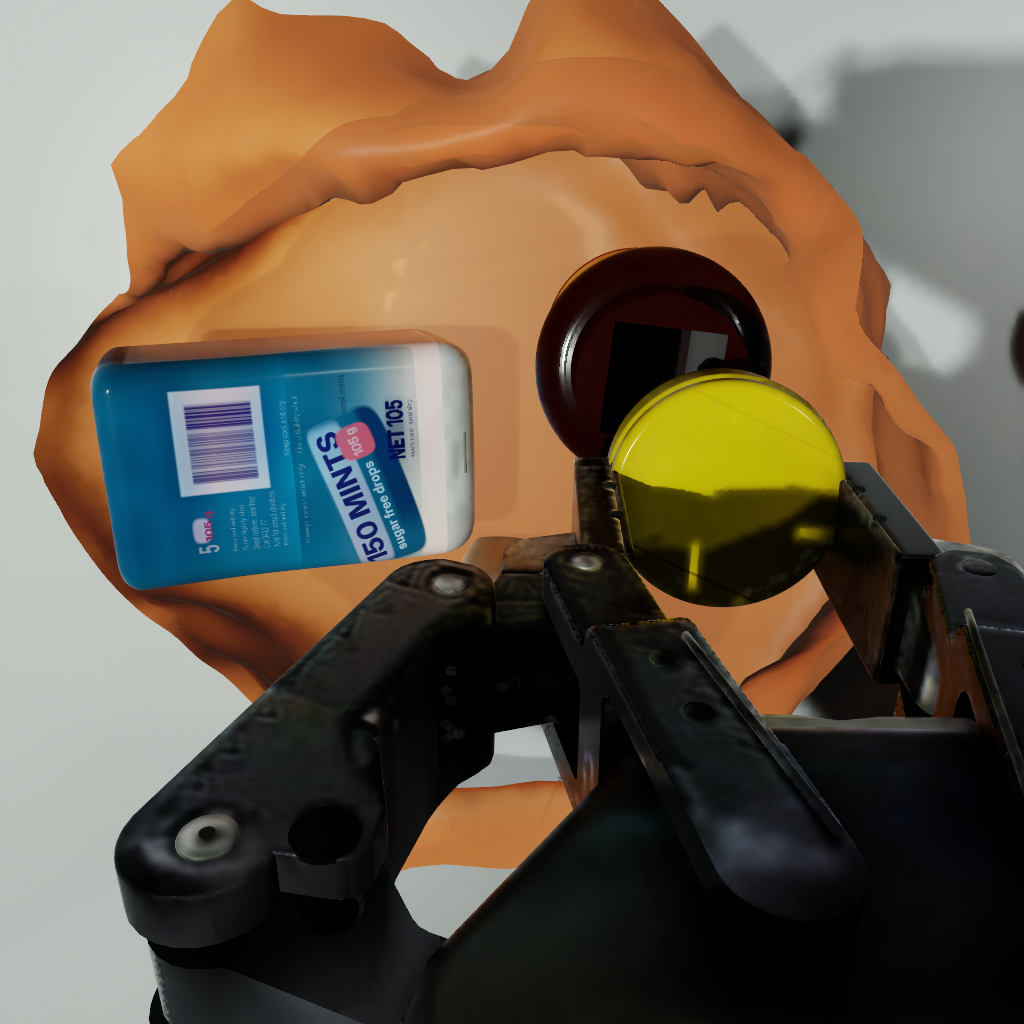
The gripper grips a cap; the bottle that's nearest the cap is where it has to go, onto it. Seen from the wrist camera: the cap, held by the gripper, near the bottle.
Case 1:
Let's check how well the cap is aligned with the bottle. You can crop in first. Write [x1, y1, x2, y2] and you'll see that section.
[360, 160, 920, 720]
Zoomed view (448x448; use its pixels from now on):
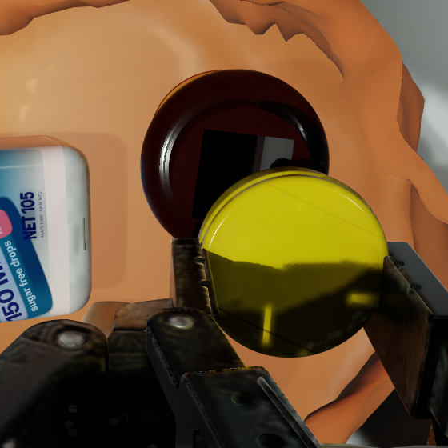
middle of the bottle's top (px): x=242, y=179
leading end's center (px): x=284, y=254
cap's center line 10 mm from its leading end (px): x=290, y=265
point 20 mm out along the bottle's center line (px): x=250, y=192
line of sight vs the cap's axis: 16°
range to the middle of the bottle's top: 18.2 cm
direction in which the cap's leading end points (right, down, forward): [0.06, -0.28, 0.96]
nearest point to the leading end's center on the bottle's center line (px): x=245, y=184
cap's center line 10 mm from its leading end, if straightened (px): x=290, y=264
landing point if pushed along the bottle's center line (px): x=279, y=246
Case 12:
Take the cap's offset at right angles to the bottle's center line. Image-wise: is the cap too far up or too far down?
Too far down
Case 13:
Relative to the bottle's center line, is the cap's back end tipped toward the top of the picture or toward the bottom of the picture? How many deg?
down, 1°
